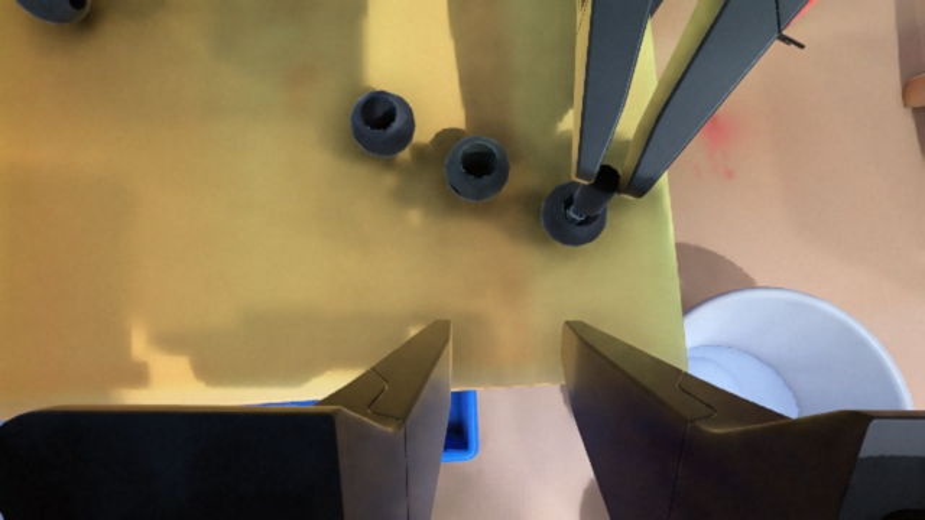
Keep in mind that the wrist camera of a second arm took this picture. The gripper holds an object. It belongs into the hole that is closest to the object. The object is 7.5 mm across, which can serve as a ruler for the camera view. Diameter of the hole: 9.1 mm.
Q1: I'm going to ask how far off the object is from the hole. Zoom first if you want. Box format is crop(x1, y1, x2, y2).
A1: crop(510, 130, 660, 280)
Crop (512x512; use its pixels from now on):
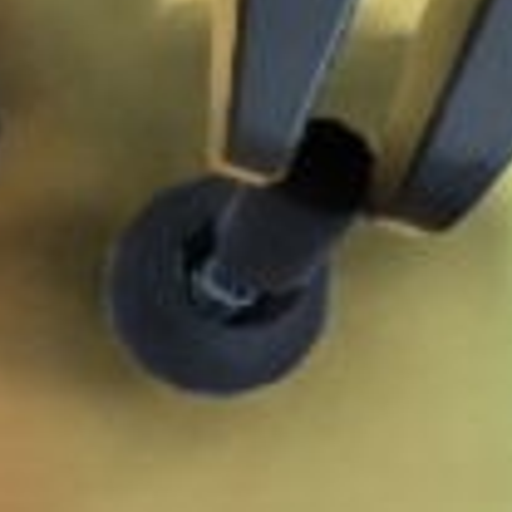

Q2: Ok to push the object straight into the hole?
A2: No. Tilt the object's rear end 12° toward the bottom of the picture, pivoting on its leading end. Then guide it straight in.
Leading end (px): [266, 247]
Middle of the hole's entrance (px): [241, 266]
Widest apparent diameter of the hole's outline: 121 px
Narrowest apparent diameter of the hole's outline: 116 px
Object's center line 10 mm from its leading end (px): [309, 183]
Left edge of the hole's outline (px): [181, 266]
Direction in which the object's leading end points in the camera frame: [-0.02, 0.30, 0.95]
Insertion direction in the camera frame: [-0.02, 0.10, 1.00]
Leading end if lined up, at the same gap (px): [262, 251]
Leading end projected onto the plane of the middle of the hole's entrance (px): [245, 262]
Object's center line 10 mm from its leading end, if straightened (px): [310, 213]
